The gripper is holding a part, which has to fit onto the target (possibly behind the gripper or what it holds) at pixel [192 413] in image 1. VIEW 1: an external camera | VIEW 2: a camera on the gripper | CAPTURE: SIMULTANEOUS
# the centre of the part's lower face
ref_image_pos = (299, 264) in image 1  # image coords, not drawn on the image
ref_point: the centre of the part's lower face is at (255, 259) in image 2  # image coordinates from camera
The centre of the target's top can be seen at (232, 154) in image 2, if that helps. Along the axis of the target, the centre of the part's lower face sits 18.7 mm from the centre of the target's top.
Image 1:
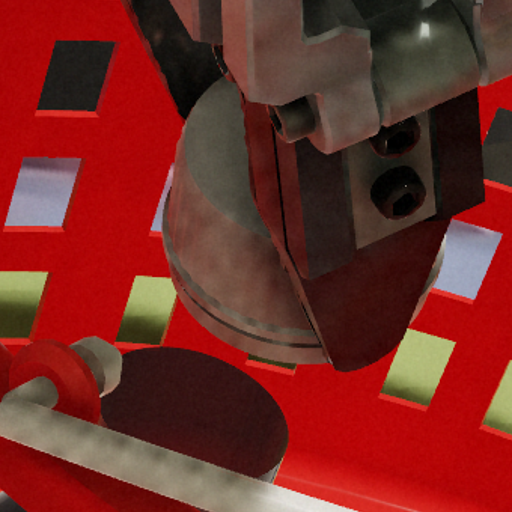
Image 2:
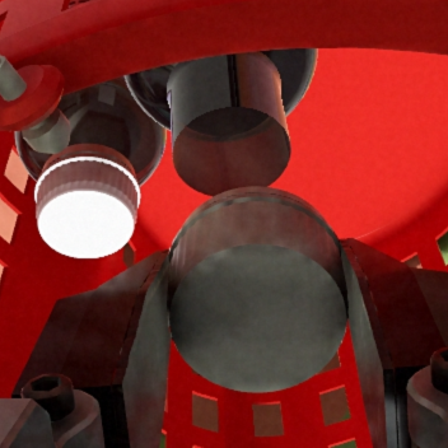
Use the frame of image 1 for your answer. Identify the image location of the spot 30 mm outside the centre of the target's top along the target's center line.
(273, 203)
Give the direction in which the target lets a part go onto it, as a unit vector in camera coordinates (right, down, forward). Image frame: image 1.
[-0.32, 0.76, 0.56]
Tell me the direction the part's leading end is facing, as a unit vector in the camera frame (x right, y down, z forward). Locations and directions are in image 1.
[-0.12, 0.67, 0.74]
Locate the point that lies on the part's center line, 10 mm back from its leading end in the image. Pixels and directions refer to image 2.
(256, 290)
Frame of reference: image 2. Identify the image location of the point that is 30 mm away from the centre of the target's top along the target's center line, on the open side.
(247, 275)
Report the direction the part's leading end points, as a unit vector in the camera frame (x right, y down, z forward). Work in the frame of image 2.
[0.01, -0.40, 0.92]
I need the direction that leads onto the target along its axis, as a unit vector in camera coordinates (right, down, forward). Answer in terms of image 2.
[-0.07, -0.63, 0.77]
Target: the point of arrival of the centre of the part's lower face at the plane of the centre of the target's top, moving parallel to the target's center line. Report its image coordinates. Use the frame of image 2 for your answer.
(245, 186)
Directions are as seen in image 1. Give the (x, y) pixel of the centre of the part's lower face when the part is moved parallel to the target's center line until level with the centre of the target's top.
(249, 393)
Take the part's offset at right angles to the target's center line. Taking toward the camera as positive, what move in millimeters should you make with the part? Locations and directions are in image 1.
7.0 mm
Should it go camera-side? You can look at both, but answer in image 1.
Yes.
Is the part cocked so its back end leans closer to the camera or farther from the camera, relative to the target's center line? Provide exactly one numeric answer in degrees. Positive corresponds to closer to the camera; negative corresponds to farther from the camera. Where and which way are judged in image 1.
13
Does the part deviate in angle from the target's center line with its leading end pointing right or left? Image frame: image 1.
right
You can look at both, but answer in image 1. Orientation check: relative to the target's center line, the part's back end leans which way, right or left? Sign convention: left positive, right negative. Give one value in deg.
9
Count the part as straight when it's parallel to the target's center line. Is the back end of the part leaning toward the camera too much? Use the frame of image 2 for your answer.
Yes
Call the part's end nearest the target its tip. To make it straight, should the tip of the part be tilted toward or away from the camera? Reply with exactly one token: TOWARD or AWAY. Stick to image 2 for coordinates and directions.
TOWARD
